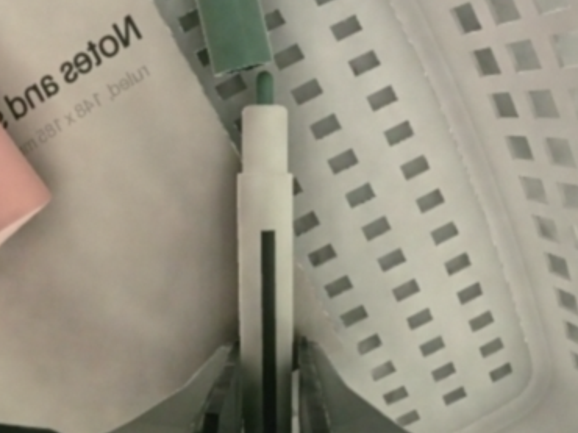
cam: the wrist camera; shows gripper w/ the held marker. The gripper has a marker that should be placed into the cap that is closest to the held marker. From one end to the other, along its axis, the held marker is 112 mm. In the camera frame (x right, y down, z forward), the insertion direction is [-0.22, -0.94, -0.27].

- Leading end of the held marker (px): (264, 71)
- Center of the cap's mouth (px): (244, 68)
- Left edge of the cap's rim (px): (221, 74)
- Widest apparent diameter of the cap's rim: 46 px
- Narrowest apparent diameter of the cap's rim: 3 px
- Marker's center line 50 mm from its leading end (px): (265, 291)
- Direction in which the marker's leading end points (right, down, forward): [0.00, -0.98, -0.19]
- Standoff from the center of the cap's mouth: 1.6 mm
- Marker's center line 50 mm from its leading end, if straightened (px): (313, 280)
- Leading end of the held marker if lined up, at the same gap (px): (245, 75)
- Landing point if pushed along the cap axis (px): (263, 64)
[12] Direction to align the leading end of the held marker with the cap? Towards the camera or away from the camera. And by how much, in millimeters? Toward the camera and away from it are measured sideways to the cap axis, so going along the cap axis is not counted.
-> Can't tell exactly from this view: probably between 10.0 mm towards and 9.0 mm away. I'd look again from closer, or from another side.
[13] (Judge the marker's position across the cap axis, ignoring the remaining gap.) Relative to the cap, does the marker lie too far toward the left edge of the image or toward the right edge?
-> It lies too far toward the right edge.
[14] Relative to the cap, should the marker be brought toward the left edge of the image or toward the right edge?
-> It should be brought toward the left edge.
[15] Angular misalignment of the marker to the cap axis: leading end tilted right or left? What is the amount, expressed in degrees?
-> Right, 13°
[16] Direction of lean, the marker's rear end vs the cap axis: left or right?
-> Left
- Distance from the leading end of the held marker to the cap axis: 4.4 mm
